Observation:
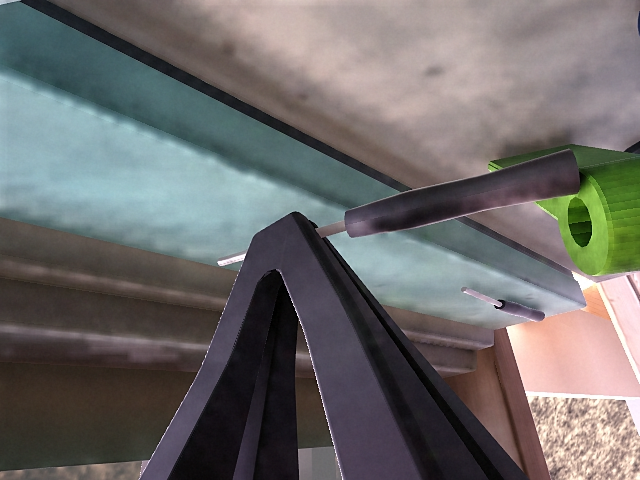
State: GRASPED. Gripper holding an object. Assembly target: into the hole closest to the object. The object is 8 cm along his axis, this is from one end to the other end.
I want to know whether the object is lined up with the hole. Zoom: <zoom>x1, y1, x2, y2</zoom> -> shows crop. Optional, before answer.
<zoom>400, 60, 640, 300</zoom>
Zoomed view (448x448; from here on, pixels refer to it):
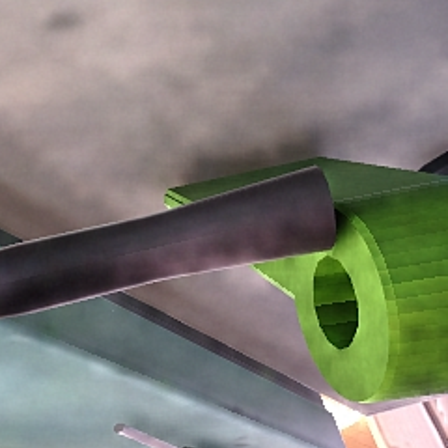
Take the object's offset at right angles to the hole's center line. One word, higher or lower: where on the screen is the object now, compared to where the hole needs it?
higher
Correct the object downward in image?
Yes
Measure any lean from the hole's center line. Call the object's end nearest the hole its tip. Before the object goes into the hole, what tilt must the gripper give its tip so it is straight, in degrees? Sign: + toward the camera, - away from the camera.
-10.5°
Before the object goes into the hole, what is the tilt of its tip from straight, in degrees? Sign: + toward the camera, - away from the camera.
+10.5°
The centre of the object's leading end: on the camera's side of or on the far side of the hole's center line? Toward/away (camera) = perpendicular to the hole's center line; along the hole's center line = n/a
camera's side
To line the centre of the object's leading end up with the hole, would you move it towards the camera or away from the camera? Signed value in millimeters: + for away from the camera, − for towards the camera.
3.1
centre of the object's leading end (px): (322, 207)
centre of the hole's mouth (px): (334, 303)
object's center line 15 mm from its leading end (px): (137, 245)
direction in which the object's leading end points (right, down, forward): [0.89, -0.16, -0.43]
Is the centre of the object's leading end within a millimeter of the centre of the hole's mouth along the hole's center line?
yes
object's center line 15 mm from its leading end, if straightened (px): (138, 243)
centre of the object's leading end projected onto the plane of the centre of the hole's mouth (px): (332, 206)
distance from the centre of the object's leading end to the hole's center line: 9.1 mm
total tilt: 10.5°
